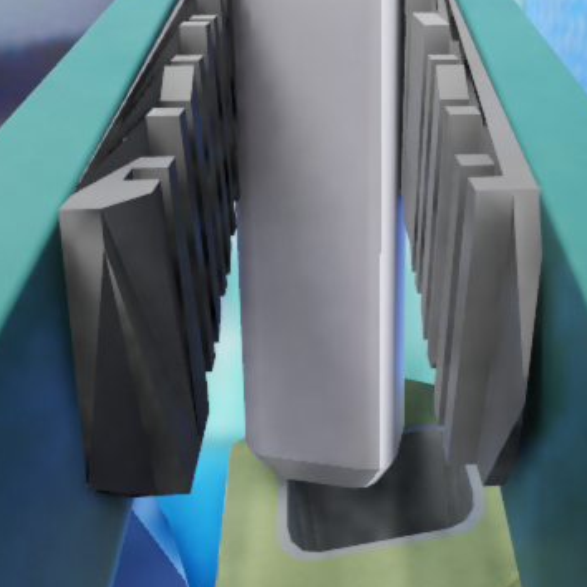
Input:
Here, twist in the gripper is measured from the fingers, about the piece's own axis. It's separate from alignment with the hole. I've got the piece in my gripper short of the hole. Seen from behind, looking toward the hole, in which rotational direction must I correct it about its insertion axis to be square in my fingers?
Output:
Counter-clockwise

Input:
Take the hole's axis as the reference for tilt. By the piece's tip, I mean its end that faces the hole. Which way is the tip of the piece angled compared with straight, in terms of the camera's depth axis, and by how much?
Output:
Toward the camera, 4°

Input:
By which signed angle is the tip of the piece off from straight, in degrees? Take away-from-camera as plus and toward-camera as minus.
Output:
-4°

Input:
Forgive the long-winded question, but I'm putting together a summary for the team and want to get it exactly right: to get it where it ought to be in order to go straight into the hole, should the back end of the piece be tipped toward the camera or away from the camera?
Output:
Toward

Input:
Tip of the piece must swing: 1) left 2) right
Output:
2

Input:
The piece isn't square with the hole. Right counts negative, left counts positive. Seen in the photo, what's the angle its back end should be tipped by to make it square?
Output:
6°

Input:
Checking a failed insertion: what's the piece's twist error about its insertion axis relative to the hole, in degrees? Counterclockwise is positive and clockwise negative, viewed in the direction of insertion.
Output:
-17°

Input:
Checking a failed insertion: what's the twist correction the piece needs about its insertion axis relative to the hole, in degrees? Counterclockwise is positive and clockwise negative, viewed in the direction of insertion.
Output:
17°

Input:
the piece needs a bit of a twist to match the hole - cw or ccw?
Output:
ccw

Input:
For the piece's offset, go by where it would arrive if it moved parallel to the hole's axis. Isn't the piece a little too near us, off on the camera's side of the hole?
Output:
No

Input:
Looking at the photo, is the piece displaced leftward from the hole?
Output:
Yes

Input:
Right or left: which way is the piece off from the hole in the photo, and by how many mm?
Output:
Left, 6 mm
